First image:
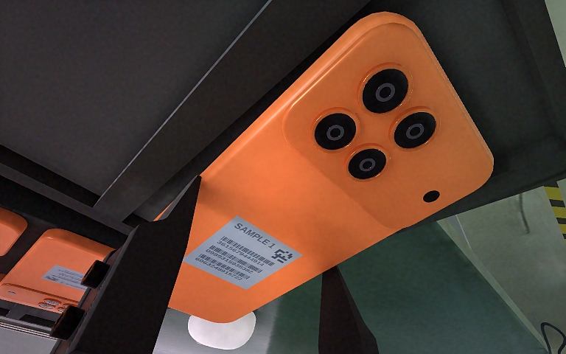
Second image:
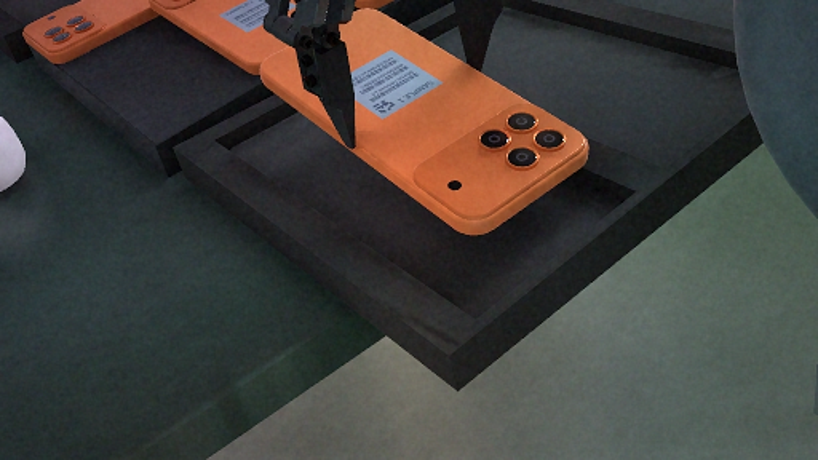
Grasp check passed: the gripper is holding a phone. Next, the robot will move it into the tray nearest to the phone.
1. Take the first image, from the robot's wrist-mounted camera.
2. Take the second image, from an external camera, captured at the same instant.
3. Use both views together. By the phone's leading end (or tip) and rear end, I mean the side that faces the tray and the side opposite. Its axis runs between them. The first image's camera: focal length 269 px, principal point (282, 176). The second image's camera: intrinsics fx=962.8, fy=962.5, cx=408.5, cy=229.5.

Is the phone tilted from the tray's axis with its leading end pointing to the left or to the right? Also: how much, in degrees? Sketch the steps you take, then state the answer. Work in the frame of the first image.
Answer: Leading end at (272, 219)
10 mm back along its center line: (272, 237)
If it were straight, that would be at (269, 239)
The difference has a component of 3.0 px to the right
At about 2.39 px/mm, that's 3.0 / 2.39 = 1.3 mm
Its rear end leans asin(1.3 / 10) = 7° that way, so its leading end points to the left
Answer: Left, 7°
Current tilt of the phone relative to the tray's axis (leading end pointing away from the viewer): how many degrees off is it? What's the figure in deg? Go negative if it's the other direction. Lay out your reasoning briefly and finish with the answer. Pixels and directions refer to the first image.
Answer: Leading end at (272, 219)
10 mm back along its center line: (272, 237)
If it were straight, that would be at (269, 239)
The difference has a component of 1.8 px toward the viewer
At about 1.24 px/mm, that's 1.8 / 1.24 = 1.5 mm
Its rear end leans asin(1.5 / 10) = 9° that way, so its leading end points away from the viewer
Answer: 9
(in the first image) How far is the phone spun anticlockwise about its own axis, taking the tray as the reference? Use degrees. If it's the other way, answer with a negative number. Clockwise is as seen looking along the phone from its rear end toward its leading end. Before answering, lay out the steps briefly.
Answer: Across its leading end, its midline runs from (199, 173) to (325, 254)
Matched to the tray, that would run from (200, 172) to (324, 255)
So it's rolled about 1° anticlockwise
Answer: 1
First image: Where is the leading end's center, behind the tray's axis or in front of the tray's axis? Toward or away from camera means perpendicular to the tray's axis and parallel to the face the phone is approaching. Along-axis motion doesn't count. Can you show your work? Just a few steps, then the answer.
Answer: The first image: leading end at (272, 219), tray at (286, 194)
The second image: leading end at (414, 116), tray at (401, 167)
Let g be the gap along the axis, d the offset away from the first image's camera, and s the offset to the right in the first image
s ≈ -5.3 mm
In the first image it looks 12.1 mm out along the axis: 0.77 g + 0.64 d + 0.02 s = 12.1
In the second image it looks 12.0 mm across the axis (right is positive): -0.95 d - 0.31 s = 12.0
Solving: g = 24.9 mm, d = -10.9 mm
Answer: In front
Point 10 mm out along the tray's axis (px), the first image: (284, 208)
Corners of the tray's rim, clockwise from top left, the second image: (211, 143), (352, 66), (643, 197), (475, 319)
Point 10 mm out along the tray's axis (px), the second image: (397, 150)
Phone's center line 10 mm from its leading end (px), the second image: (413, 99)
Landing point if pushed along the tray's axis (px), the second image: (424, 159)
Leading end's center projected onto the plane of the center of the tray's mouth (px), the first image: (278, 179)
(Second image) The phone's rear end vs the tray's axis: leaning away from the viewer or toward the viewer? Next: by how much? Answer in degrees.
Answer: Toward, 10°
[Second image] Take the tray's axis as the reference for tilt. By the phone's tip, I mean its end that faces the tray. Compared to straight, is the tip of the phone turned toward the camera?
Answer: No
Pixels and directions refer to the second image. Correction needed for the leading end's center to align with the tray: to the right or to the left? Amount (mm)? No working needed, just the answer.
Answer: Left, 11.9 mm
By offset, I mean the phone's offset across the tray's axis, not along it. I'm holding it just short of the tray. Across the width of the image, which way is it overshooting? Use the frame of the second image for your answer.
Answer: To the right.
